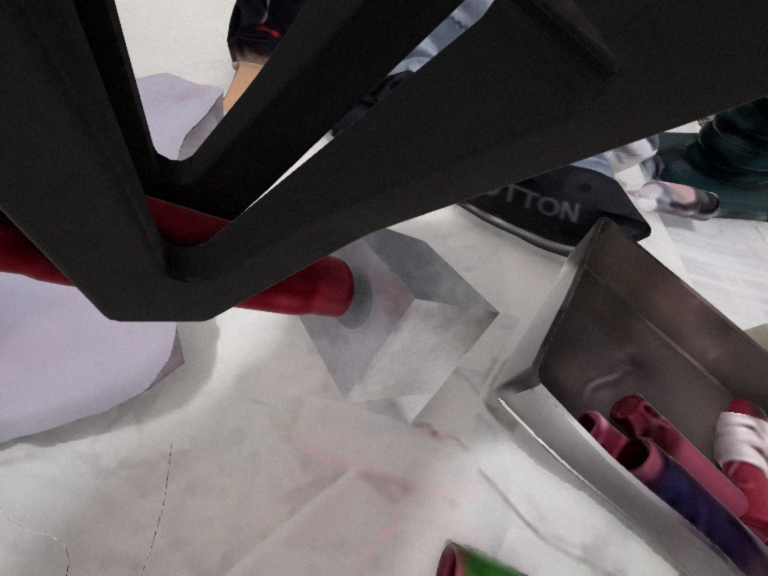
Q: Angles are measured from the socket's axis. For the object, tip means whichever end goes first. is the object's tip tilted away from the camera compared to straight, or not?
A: yes
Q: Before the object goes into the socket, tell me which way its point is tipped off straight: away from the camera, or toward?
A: Away
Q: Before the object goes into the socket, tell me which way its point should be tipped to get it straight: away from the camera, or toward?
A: Toward
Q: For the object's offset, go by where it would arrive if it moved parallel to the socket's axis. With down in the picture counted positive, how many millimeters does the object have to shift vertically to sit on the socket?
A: 1.3 mm
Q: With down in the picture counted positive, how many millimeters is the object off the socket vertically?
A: -1.3 mm
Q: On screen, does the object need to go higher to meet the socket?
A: No
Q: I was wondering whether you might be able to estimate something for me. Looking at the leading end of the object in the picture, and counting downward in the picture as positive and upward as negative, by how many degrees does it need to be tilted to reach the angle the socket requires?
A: -2°
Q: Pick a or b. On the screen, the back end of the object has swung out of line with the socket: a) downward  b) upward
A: b
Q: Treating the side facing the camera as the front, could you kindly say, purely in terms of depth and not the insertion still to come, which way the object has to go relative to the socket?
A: Toward the back
